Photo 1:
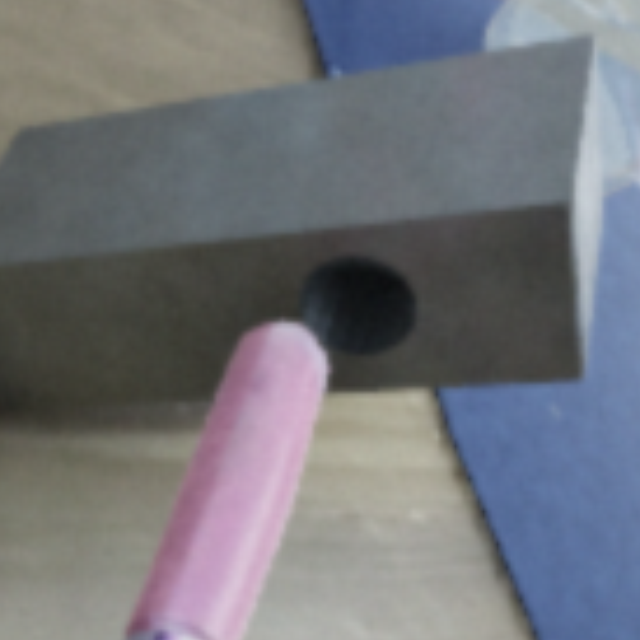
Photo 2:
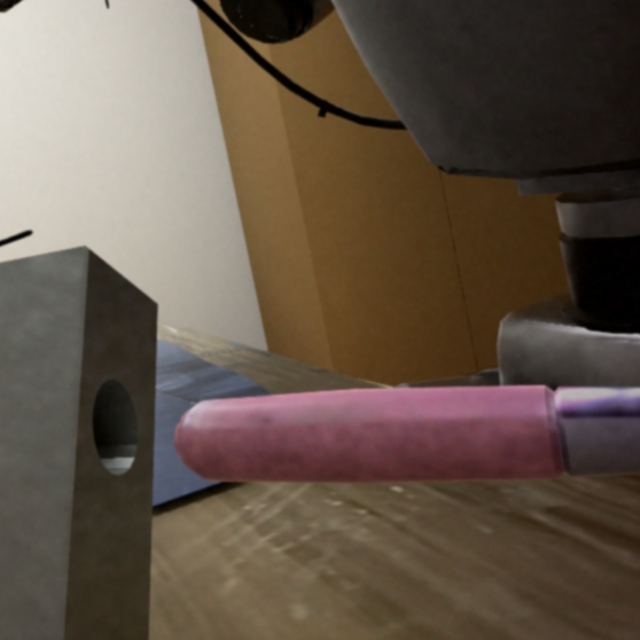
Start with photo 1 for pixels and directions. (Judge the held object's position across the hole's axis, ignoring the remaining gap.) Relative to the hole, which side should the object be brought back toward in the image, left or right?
Right

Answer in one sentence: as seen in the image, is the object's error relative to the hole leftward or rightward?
Its error is leftward.

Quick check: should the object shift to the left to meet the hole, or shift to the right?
It should shift to the right.

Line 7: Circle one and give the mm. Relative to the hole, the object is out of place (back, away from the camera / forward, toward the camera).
Forward, toward the camera, 3.4 mm

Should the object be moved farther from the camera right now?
Yes
